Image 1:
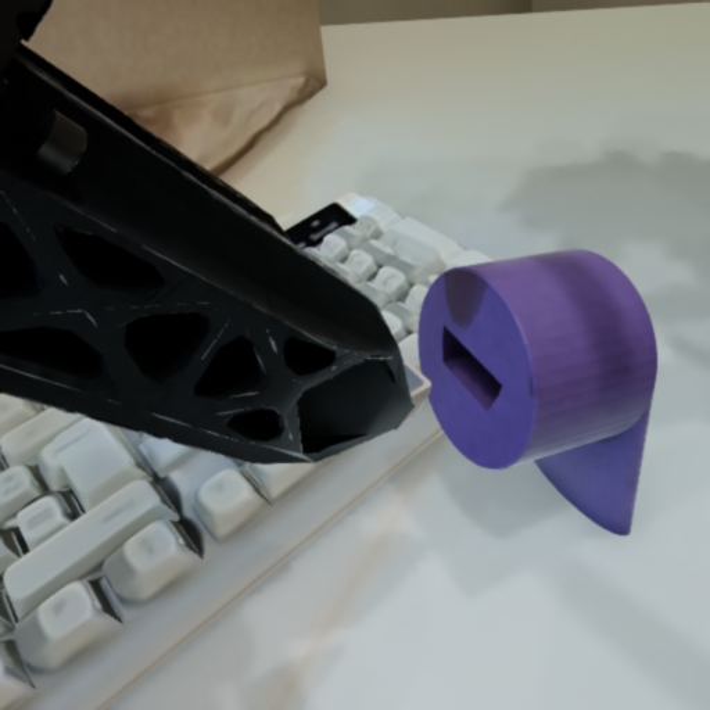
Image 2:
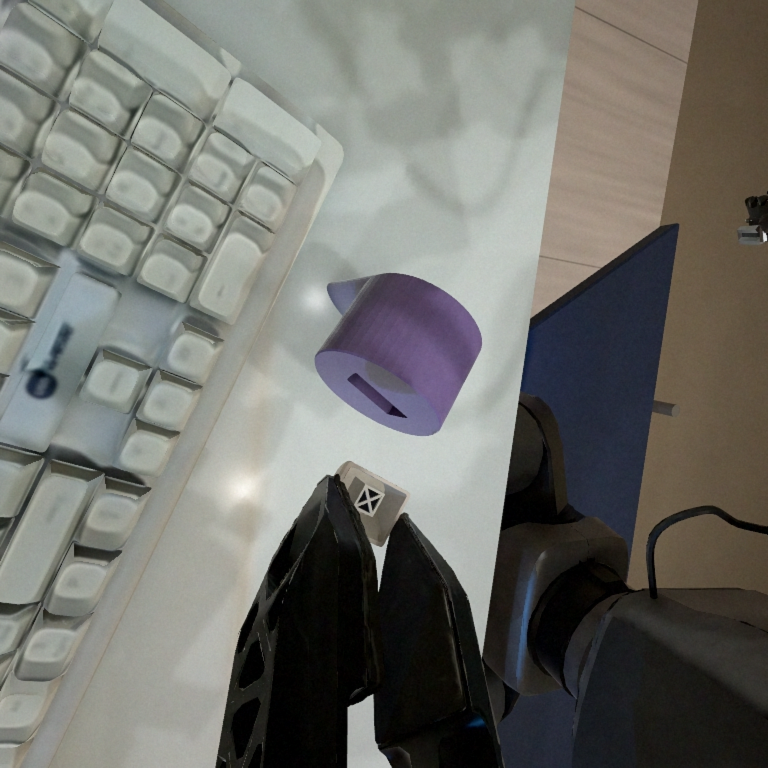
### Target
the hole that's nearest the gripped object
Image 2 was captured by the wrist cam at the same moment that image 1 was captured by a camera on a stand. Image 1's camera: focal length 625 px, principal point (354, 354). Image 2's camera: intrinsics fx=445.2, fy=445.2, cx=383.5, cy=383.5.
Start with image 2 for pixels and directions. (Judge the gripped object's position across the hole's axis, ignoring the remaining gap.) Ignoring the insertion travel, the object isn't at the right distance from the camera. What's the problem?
It's too close to the camera.

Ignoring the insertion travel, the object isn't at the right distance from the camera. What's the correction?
Move it farther from the camera.

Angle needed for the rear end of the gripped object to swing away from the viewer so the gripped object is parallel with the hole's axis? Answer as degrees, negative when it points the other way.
-14.1

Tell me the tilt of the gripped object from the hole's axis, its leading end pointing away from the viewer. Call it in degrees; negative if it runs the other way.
-14.1
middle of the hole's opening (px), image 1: (467, 369)
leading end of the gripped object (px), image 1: (397, 367)
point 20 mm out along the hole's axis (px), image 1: (390, 387)
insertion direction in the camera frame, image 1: [0.91, -0.19, 0.37]
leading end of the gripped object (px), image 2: (375, 473)
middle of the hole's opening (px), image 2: (375, 396)
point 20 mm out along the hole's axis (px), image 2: (344, 448)
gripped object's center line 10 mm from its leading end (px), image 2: (358, 504)
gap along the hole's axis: 23.3 mm
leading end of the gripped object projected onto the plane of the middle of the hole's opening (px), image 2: (411, 409)
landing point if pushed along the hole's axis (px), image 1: (495, 345)

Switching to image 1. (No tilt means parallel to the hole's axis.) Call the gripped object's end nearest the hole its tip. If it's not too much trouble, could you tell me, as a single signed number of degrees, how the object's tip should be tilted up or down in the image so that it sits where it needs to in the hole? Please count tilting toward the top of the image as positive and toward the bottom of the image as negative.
-14.0°

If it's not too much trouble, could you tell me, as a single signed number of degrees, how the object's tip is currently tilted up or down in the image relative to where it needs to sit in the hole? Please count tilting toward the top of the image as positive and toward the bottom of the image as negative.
+14.0°
